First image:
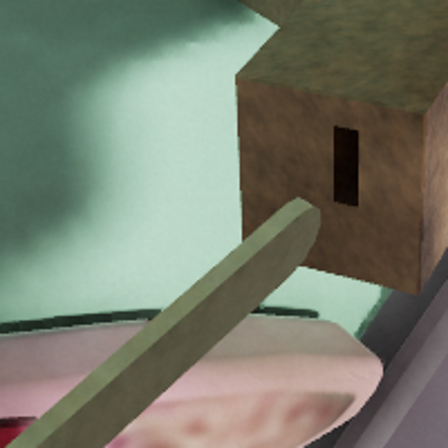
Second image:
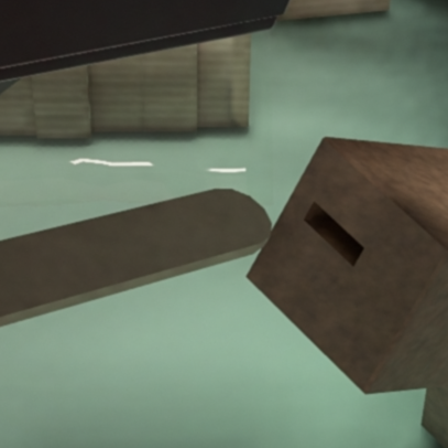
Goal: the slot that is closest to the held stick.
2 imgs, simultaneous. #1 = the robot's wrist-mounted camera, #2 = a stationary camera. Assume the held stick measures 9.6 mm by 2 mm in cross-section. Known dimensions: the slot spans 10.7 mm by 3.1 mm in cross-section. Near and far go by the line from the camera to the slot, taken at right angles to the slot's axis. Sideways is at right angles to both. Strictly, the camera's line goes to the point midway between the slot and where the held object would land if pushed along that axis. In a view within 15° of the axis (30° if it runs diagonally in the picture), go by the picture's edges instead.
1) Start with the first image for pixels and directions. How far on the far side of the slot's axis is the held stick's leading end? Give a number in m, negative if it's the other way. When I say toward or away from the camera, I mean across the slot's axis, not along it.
-0.0024
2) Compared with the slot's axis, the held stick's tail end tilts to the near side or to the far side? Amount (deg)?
9.1 degrees to the far side
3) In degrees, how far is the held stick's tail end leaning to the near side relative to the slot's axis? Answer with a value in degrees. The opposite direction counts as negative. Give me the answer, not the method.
-9.1
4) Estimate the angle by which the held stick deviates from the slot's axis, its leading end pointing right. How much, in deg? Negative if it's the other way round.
9.6
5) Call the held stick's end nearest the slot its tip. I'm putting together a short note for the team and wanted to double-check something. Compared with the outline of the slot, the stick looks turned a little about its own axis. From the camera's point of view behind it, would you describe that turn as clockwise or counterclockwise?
Clockwise
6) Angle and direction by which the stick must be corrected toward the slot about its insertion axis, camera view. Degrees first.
11.1° counterclockwise
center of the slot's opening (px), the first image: (346,167)
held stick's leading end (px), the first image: (313,218)
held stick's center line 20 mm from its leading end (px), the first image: (199,319)
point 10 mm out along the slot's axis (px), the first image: (313,211)
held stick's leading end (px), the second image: (261,214)
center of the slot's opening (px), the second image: (333,233)
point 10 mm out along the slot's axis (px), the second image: (284,232)
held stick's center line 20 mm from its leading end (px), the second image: (140,245)
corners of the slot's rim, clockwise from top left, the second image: (314,200), (364,247), (353,266), (303,219)
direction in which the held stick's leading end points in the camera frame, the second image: [0.59, -0.22, 0.77]
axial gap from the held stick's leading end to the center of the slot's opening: 0.0137 m
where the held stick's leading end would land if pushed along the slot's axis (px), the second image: (329,216)
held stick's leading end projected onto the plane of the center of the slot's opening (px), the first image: (358,155)
